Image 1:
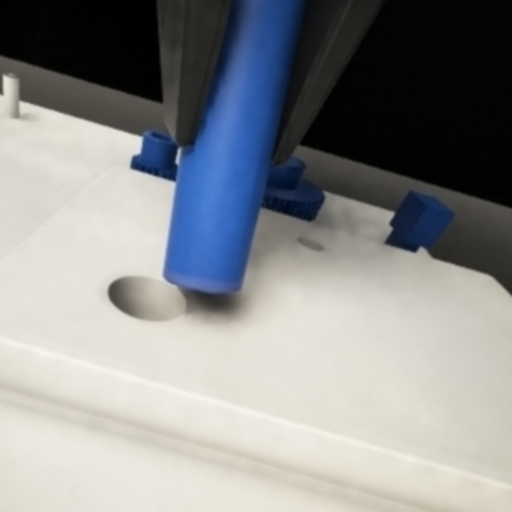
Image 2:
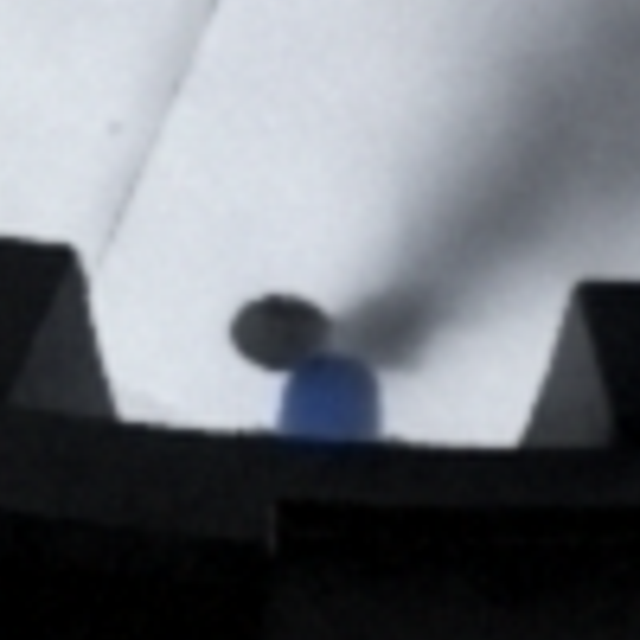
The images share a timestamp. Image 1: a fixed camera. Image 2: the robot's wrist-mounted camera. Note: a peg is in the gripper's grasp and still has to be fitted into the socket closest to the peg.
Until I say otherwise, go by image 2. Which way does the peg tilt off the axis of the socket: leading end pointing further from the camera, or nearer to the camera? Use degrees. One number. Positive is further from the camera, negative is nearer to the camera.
20
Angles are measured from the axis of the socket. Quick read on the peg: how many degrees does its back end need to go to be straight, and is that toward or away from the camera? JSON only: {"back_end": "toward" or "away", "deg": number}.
{"back_end": "away", "deg": 20}
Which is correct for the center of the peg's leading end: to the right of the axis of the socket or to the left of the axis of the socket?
Right
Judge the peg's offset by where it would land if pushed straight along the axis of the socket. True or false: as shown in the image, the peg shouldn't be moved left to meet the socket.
False
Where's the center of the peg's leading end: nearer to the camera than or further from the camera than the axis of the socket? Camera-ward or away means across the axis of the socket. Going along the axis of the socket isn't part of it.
Further
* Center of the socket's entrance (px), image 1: (147, 296)
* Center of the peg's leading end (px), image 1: (201, 284)
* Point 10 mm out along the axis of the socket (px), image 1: (157, 254)
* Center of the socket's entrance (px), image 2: (283, 335)
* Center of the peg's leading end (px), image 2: (331, 398)
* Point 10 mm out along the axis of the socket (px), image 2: (277, 376)
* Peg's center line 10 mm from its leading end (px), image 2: (329, 423)
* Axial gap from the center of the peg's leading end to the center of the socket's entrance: 8 mm
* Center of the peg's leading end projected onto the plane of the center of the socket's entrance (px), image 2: (334, 365)
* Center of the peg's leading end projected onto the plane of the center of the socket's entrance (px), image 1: (191, 315)
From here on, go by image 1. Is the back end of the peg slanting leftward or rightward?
It slants leftward.
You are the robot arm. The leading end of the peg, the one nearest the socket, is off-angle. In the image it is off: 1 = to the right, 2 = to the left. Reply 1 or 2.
1
